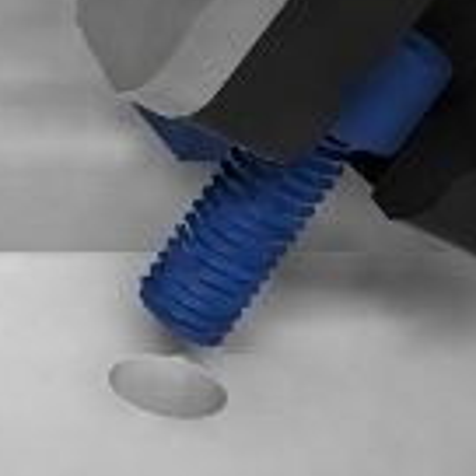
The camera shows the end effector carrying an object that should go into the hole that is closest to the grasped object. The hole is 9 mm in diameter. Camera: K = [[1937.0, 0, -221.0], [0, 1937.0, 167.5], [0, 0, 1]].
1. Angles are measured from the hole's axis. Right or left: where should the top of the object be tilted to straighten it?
left
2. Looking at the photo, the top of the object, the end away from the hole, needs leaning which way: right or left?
left
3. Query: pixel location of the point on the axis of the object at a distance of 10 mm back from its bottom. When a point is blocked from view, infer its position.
(247, 216)
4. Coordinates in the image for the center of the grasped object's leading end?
(178, 314)
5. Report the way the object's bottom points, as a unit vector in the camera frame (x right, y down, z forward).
[-0.47, 0.81, 0.37]
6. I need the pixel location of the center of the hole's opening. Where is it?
(168, 384)
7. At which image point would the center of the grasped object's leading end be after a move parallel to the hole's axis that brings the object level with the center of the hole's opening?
(172, 342)
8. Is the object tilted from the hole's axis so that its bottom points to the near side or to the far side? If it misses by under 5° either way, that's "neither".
near side
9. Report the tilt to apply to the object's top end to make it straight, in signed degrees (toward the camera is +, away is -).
+7°
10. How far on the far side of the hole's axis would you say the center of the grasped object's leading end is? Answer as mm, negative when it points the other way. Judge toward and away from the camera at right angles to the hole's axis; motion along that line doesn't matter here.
7
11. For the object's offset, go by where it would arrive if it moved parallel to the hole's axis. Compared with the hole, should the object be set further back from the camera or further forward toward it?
Further forward
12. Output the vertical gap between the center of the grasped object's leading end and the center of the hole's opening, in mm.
3 mm
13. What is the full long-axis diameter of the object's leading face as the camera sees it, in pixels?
103 px
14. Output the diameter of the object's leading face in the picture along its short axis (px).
33 px
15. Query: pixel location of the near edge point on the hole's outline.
(161, 413)
